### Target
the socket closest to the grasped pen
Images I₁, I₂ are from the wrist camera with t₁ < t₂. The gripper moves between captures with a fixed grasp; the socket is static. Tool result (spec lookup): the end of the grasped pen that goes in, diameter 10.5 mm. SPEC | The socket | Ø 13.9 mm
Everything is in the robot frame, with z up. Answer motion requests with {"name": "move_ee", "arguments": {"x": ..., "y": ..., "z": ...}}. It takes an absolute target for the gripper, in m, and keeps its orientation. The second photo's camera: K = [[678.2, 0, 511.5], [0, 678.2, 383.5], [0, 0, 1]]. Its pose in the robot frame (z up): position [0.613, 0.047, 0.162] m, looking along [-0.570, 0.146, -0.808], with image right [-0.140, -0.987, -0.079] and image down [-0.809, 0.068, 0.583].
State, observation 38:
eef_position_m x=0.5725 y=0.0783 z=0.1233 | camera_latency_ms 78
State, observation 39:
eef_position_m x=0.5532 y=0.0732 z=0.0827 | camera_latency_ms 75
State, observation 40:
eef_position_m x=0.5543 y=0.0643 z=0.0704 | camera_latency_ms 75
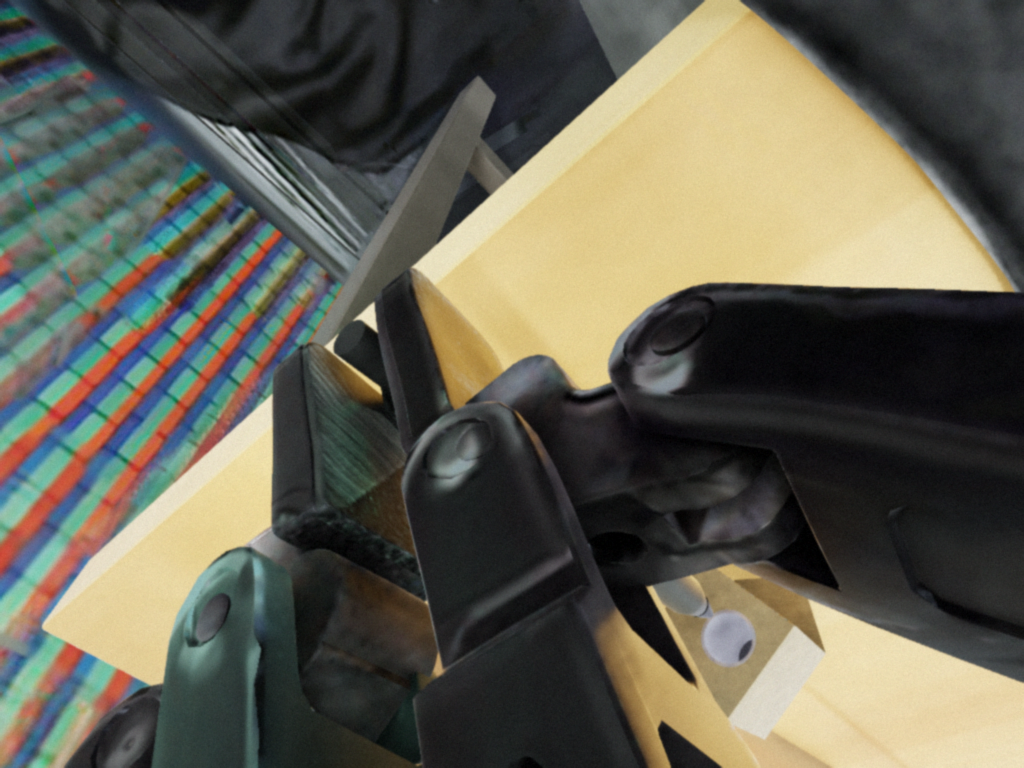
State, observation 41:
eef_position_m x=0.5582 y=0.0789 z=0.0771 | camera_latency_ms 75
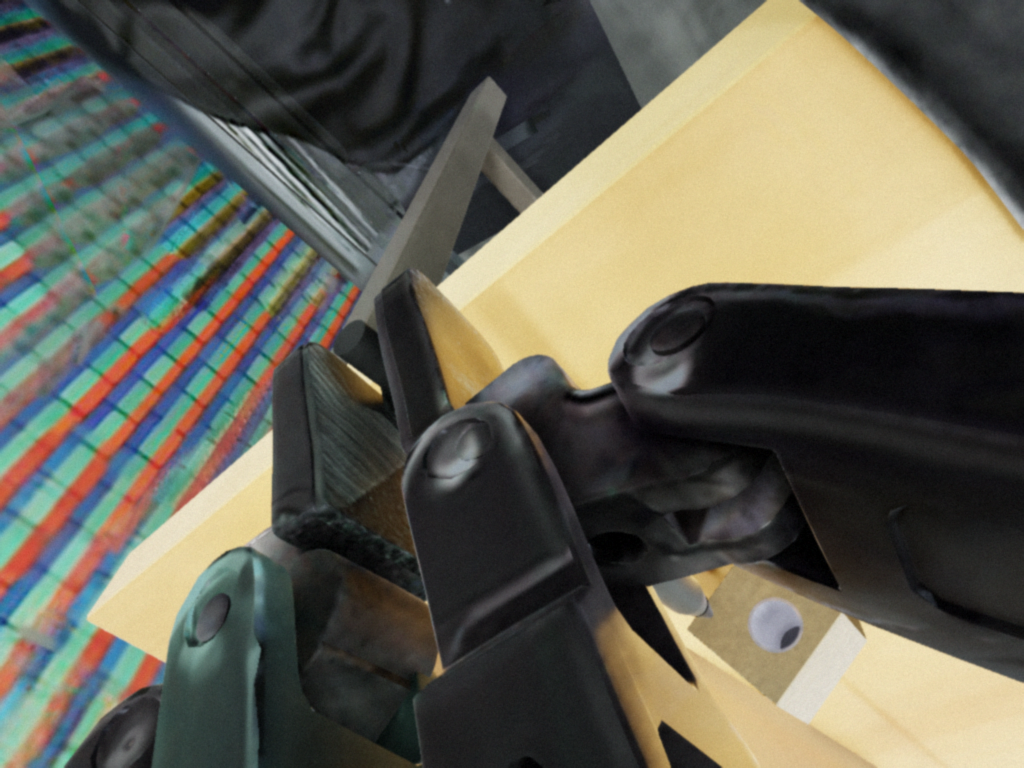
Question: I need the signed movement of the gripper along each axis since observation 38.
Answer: x=-0.0143 y=0.0006 z=-0.0462
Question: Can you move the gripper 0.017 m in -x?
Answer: {"name": "move_ee", "arguments": {"x": 0.5412, "y": 0.0789, "z": 0.0771}}
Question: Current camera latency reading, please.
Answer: 75 ms
